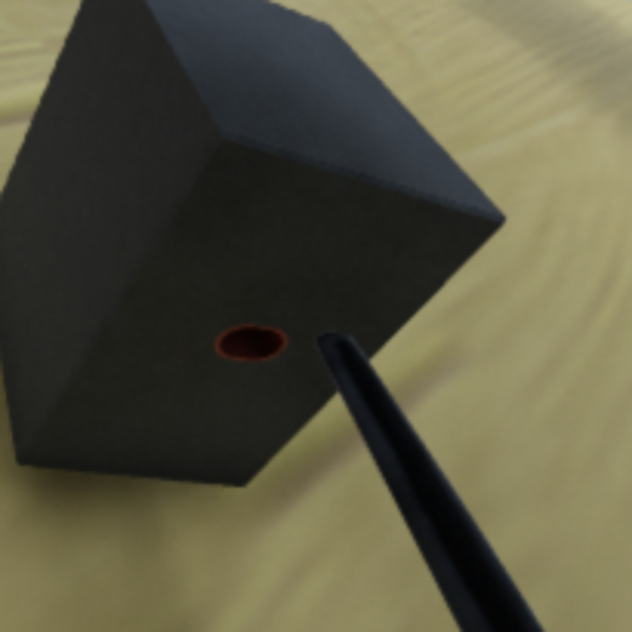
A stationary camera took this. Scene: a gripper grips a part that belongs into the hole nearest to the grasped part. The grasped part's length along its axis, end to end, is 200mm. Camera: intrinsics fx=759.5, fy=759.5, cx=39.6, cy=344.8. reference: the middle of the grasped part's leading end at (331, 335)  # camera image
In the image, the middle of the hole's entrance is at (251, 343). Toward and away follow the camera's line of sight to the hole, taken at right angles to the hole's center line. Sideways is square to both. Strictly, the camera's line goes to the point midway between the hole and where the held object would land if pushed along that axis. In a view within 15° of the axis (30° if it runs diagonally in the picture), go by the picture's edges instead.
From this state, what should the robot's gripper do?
Tilt the part's rear end 3 degrees away from the camera, pivoting on its leading end. Move the part 7.1 mm left and 3.4 mm away from the camera. Then guide it straight in.
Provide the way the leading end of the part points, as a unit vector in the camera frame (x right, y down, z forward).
[-0.12, -0.70, 0.71]
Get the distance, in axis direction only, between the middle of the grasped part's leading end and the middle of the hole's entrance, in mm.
5.7
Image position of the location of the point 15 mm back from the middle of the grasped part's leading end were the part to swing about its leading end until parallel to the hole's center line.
(406, 468)
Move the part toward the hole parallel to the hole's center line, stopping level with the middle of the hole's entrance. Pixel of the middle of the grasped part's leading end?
(307, 294)
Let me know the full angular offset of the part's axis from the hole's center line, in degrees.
3
